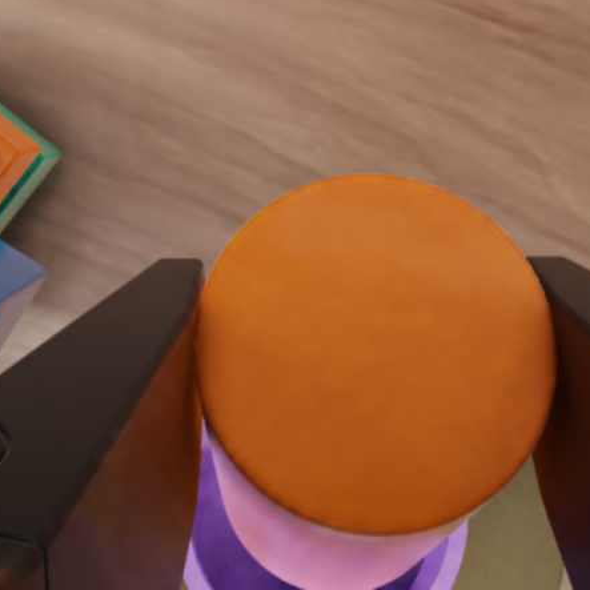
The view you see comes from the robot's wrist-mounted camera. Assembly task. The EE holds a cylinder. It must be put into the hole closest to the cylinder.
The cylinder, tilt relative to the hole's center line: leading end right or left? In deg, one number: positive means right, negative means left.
2

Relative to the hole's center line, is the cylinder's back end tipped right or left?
Left

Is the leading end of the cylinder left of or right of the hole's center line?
Right

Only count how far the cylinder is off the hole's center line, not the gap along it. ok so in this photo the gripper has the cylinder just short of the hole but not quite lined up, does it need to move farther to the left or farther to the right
farther to the left

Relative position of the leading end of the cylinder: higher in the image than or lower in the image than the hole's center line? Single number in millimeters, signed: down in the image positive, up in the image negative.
-4

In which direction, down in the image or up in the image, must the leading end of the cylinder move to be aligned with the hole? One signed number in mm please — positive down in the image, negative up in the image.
4

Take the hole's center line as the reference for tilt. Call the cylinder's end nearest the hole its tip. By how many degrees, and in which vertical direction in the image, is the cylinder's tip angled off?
6° down

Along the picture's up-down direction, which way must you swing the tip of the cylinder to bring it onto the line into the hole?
Upward
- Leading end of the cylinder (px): [336, 467]
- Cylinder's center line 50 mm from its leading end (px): [366, 370]
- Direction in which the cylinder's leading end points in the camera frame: [-0.03, 0.46, 0.89]
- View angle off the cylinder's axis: 10°

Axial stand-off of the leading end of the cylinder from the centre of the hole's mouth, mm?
Hard to tell when looking along the axis: roughly 0 to 11 mm. A look from the side would help.
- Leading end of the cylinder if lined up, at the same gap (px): [324, 506]
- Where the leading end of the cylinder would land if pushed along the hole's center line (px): [332, 470]
